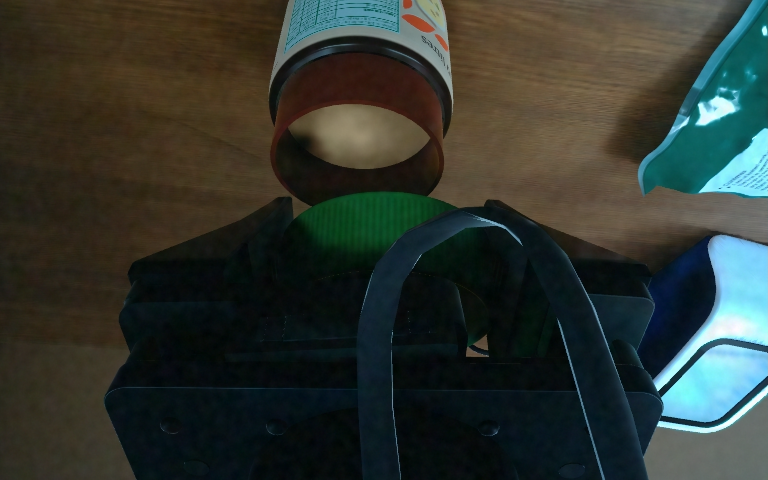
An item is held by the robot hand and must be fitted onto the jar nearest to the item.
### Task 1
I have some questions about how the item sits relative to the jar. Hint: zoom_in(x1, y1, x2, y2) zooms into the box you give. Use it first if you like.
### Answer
zoom_in(110, 0, 560, 450)
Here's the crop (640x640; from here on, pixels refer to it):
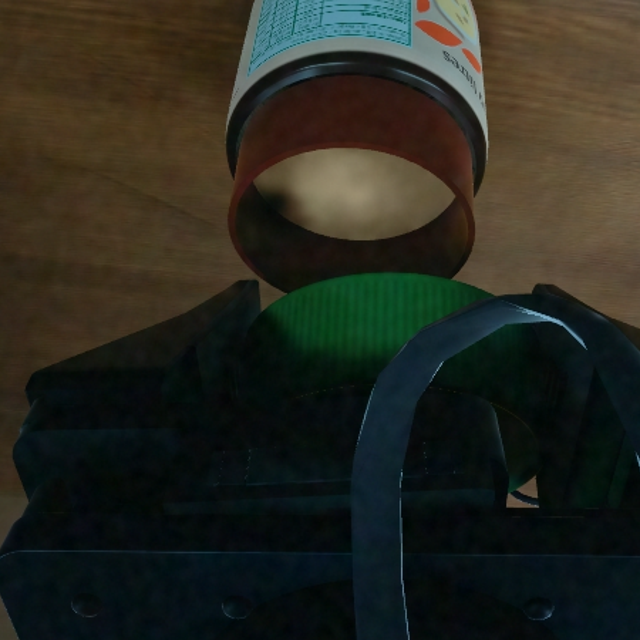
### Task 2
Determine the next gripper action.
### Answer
Move the item 10.8 mm left and 9.9 mm closer to the camera. Then guide it straight on.
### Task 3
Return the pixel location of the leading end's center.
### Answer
(391, 362)
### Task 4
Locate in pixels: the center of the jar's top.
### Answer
(351, 235)
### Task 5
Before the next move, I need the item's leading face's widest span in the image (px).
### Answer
297
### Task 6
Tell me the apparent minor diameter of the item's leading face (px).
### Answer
158
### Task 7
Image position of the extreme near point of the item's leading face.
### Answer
(400, 271)
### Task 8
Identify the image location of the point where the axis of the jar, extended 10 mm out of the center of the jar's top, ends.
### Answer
(349, 268)
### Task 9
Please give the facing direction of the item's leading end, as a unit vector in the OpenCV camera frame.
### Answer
[0.02, -0.84, 0.55]
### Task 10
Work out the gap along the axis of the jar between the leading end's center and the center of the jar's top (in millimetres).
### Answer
29.3
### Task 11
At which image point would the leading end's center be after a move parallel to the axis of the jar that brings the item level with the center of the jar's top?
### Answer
(394, 264)
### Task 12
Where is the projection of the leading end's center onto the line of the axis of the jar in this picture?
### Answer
(344, 336)
